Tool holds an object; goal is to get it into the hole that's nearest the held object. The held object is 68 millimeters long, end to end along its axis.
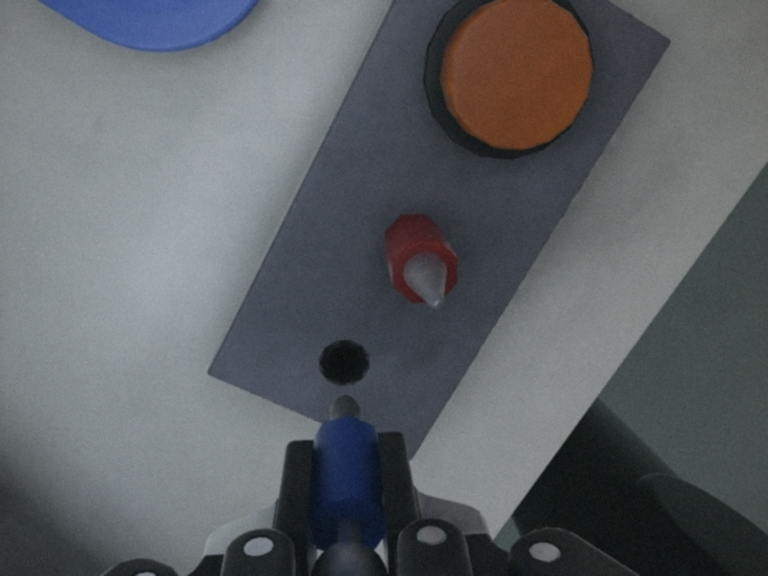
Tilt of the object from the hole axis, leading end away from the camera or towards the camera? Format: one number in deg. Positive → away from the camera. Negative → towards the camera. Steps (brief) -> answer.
If it were straight, the object would be seen about 29° from end-on
It's seen about 34° from end-on
Its back end leans 34 - 29 = 5° away from the camera, so its leading end points towards the camera
Answer: -5
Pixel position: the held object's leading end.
(345, 402)
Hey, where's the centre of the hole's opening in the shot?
(344, 363)
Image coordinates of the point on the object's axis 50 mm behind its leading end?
(348, 543)
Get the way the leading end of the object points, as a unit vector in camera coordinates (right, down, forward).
[-0.06, -0.42, 0.90]
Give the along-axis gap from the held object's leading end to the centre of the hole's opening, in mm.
23.7 mm
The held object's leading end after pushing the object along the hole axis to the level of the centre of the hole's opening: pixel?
(344, 363)
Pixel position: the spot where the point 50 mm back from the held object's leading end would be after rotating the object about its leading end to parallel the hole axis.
(348, 524)
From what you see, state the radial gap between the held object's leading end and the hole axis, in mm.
0.1 mm
